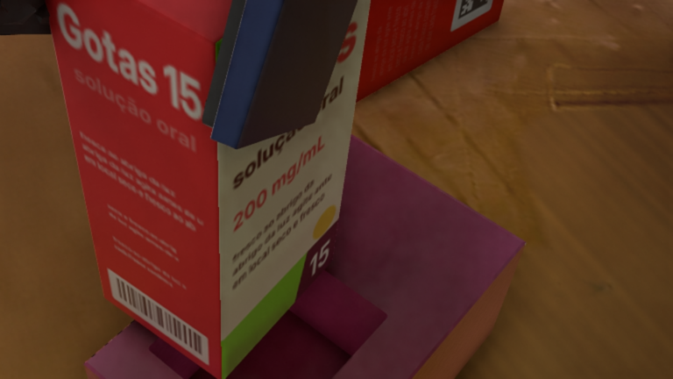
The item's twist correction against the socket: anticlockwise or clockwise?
The twist correction is clockwise.
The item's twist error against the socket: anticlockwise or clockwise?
The twist error is anticlockwise.
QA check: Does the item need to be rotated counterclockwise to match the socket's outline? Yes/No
No
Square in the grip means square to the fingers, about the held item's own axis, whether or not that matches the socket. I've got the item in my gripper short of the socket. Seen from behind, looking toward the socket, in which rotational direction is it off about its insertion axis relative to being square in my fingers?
Clockwise
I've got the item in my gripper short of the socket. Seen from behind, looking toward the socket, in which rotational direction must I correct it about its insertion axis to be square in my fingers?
Counter-clockwise
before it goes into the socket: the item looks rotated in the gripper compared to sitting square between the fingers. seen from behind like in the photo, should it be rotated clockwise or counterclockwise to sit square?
counterclockwise
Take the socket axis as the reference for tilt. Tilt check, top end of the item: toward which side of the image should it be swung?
Left
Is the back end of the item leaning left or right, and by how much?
Right, 2°
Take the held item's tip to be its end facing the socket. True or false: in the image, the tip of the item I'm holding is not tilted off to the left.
False
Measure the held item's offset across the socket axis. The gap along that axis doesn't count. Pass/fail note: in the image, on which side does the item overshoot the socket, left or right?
Left
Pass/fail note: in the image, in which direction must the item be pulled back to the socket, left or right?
Right
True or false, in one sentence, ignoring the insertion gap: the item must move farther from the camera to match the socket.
False, it must not move farther from the camera.
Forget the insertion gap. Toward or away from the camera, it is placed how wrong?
Too far away from the camera
